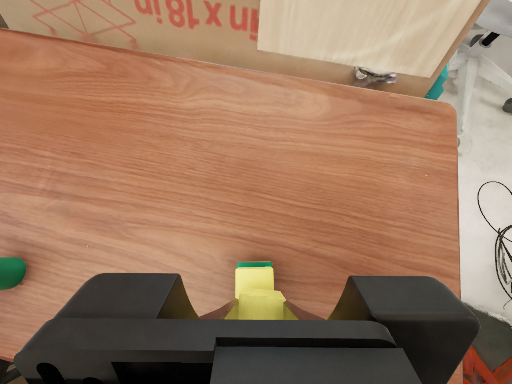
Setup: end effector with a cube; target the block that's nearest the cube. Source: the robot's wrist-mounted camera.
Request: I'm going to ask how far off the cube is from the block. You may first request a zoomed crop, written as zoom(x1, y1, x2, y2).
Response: zoom(180, 224, 340, 384)
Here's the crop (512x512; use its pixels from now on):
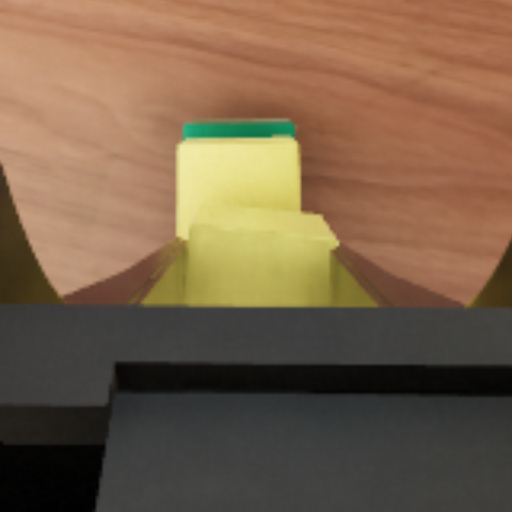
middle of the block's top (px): (240, 282)
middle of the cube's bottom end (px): (253, 279)
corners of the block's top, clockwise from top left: (176, 142), (299, 140), (310, 435), (175, 438)
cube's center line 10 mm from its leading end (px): (254, 291)
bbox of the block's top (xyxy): [175, 140, 310, 438]
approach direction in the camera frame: [0.01, 0.25, 0.97]
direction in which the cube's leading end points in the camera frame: [0.01, 0.24, 0.97]
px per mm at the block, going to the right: 4.4
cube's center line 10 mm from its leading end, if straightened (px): (254, 291)
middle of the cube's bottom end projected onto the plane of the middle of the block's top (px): (253, 277)
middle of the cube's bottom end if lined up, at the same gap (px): (240, 284)
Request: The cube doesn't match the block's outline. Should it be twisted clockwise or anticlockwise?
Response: anticlockwise
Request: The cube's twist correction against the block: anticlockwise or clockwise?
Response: The twist correction is anticlockwise.
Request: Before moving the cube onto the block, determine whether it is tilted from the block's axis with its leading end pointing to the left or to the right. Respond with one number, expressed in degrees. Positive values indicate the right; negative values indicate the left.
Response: 0
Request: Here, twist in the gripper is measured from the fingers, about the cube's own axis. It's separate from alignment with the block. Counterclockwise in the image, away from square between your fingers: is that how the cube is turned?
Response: No
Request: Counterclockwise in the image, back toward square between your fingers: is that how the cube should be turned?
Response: Yes
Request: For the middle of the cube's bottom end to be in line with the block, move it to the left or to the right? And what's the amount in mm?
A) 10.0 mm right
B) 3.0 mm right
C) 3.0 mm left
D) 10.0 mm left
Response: C
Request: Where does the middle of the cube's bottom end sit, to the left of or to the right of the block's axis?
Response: right
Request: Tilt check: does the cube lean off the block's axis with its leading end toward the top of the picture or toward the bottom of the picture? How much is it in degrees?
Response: up, 1°
